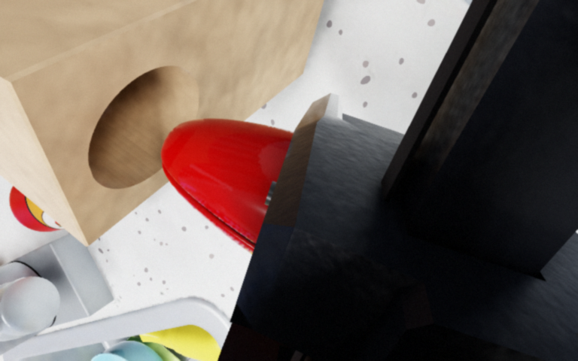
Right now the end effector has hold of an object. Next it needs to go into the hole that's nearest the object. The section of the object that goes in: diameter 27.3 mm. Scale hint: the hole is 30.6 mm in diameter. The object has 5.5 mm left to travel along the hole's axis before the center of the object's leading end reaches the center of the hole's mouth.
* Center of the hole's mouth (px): [150, 130]
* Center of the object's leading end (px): [169, 142]
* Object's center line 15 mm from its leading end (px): [231, 171]
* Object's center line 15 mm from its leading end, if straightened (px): [223, 181]
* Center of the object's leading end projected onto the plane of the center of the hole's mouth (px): [150, 129]
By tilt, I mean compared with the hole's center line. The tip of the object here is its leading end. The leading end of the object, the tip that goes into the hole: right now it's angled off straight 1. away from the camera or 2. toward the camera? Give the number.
2
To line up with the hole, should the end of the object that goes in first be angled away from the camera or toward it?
away
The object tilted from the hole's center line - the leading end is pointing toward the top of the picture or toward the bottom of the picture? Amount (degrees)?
Down, 10°
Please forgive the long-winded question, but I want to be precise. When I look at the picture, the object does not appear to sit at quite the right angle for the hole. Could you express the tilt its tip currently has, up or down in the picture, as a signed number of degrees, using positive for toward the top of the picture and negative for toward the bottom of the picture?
-10°
